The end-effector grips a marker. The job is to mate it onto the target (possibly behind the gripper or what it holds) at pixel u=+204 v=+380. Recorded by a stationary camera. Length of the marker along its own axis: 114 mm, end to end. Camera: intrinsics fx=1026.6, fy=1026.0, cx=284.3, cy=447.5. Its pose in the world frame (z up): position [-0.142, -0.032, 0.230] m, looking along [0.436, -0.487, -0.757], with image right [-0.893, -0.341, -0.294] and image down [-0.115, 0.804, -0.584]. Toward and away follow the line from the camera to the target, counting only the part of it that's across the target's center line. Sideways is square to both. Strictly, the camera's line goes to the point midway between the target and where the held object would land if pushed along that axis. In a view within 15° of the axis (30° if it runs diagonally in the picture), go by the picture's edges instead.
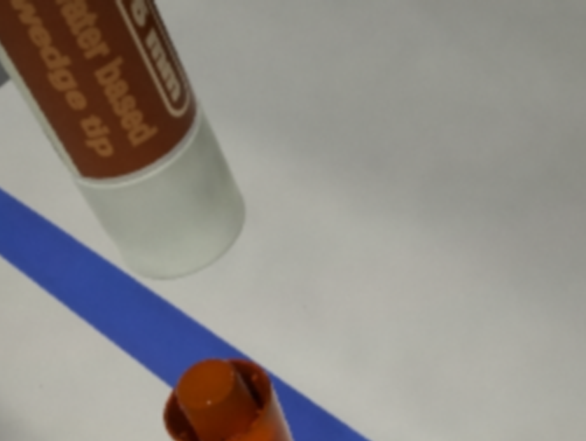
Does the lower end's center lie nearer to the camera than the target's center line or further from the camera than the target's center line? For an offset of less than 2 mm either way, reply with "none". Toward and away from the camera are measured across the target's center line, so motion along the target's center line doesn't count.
Nearer

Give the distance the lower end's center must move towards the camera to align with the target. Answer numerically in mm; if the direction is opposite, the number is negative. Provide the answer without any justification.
-4

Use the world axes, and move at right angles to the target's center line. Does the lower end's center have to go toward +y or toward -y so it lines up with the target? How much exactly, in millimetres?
2 mm +y

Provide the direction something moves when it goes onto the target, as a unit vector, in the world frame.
[0.00, 0.00, -1.00]

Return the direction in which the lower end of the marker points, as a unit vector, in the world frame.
[0.04, -0.07, -1.00]

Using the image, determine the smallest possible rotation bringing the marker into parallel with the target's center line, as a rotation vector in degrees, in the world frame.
[4, 2, 0]

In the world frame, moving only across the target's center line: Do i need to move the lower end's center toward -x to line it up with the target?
No

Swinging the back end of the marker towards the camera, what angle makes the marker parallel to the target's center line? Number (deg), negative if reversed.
-5

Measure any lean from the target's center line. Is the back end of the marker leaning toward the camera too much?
Yes

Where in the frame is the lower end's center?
(182, 228)

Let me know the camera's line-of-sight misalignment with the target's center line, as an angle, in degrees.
46

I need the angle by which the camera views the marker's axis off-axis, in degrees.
50

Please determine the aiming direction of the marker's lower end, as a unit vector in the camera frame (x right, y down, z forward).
[0.28, 0.52, 0.81]

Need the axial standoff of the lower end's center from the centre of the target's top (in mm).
30

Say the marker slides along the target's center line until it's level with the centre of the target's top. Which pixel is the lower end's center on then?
(254, 374)

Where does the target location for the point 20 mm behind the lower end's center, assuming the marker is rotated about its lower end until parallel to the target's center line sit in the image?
(117, 98)

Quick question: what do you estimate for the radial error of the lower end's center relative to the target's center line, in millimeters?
8
